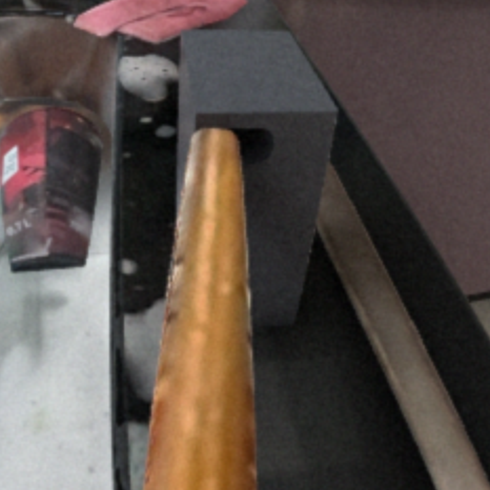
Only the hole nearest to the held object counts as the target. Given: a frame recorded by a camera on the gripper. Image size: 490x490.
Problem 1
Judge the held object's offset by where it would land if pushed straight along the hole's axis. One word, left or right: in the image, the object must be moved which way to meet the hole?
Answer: right
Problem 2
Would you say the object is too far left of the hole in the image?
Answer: Yes
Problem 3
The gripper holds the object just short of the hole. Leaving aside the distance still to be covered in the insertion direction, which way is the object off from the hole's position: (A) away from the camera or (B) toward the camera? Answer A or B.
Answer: B
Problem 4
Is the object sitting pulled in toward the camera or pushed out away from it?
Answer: Pulled in toward the camera, 4 mm.
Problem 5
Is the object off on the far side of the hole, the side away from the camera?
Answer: No
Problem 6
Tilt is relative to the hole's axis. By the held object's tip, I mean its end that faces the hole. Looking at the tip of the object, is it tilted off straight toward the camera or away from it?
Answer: Toward
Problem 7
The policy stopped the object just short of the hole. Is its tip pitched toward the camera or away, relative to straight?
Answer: Its tip is pitched toward the camera.
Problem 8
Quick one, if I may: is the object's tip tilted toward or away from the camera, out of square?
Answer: Toward
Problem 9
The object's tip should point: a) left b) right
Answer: a
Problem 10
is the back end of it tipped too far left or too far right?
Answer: left
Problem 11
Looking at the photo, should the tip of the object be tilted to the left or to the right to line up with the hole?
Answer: To the left.
